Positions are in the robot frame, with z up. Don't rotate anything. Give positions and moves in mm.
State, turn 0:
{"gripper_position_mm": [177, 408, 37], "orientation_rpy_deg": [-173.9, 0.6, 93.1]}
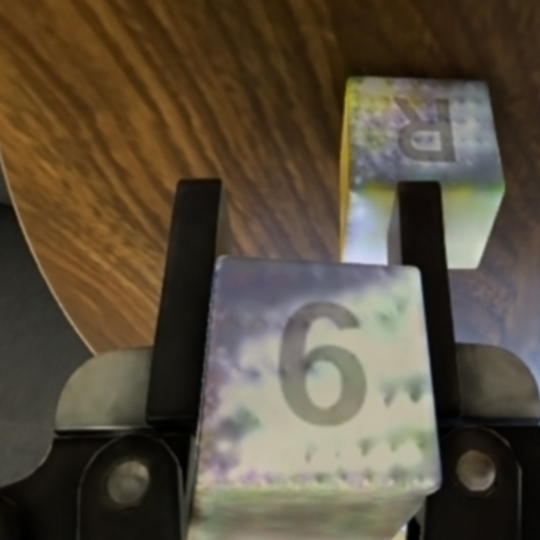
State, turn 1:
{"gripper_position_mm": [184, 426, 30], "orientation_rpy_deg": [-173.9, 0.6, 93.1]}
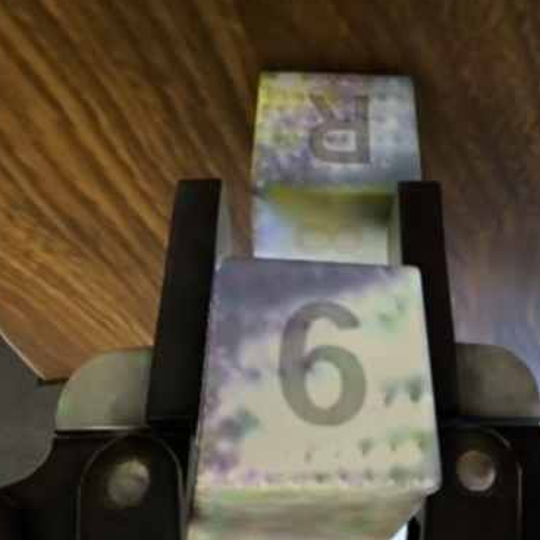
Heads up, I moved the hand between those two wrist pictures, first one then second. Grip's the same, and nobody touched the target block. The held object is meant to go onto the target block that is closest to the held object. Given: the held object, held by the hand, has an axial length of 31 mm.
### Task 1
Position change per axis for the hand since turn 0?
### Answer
[7, 18, -7]
